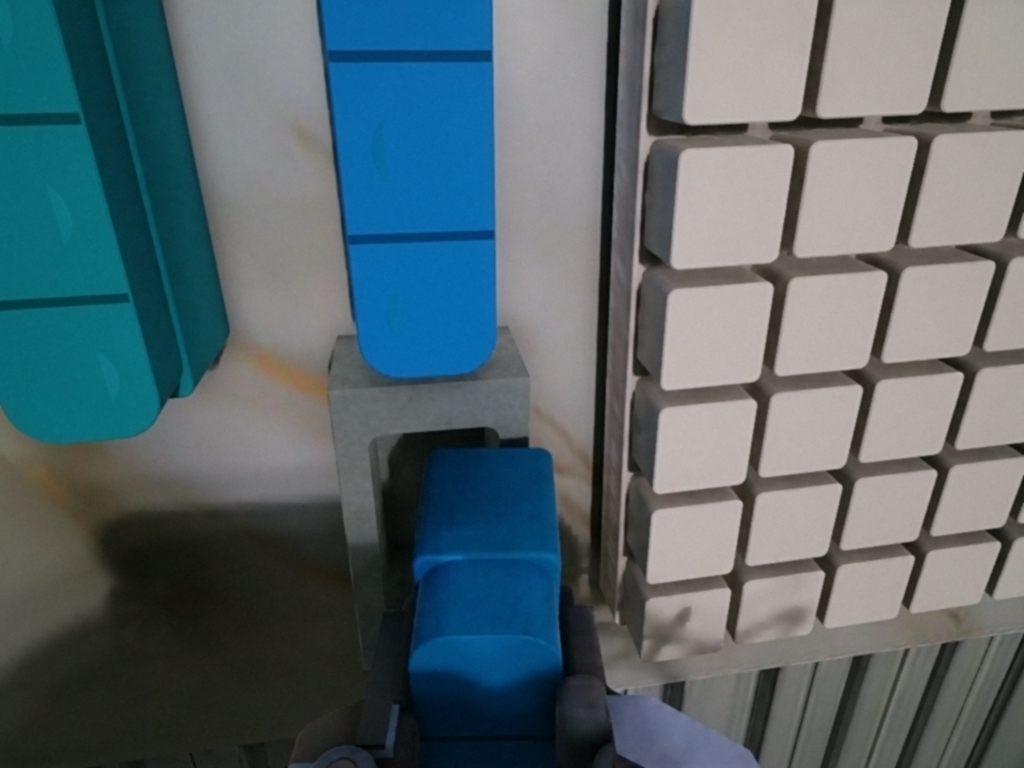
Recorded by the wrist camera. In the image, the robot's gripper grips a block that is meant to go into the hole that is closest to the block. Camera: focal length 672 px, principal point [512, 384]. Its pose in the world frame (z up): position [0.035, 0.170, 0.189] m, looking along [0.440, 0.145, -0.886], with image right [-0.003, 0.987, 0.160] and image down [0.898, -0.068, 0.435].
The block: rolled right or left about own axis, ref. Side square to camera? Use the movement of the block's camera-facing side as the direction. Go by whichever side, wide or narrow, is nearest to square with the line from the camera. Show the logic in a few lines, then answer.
Across its leading end, its midline runs from [432, 543] to [550, 541]
Square to the camera, that would run from [432, 541] to [550, 543]
So it's rolled about 2° left
=> Left
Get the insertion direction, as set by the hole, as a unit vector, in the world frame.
[0.00, 0.00, -1.00]
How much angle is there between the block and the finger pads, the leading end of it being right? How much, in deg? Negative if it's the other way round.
0
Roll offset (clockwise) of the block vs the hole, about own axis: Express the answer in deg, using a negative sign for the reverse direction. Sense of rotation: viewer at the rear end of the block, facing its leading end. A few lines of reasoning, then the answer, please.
Across its leading end, its midline runs from [432, 543] to [550, 541]
Matched to the hole, that would run from [432, 542] to [550, 542]
So it's rolled about 1° counterclockwise
=> -1
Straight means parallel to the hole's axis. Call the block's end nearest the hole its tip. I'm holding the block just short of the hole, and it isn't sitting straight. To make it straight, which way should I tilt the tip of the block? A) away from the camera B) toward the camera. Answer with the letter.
A
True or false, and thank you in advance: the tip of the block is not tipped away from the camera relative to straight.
True
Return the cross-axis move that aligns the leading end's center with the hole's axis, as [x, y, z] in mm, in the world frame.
[-0.9, -13.8, 0.0]
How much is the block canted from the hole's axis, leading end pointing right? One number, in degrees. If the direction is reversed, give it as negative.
9
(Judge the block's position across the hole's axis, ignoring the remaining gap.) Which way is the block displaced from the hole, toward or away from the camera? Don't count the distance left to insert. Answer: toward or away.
away
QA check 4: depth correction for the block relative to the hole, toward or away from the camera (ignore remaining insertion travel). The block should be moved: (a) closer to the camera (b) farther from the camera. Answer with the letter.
a
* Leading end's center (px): [491, 542]
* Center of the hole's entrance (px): [439, 532]
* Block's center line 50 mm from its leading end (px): [488, 708]
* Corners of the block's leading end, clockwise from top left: [424, 447], [553, 446], [547, 621], [439, 623]
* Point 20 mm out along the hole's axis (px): [445, 582]
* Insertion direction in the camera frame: [-0.16, -0.44, 0.89]
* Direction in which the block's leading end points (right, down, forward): [-0.01, -0.50, 0.86]
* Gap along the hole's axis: 5.2 mm
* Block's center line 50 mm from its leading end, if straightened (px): [522, 695]
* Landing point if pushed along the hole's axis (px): [488, 530]
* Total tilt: 9°
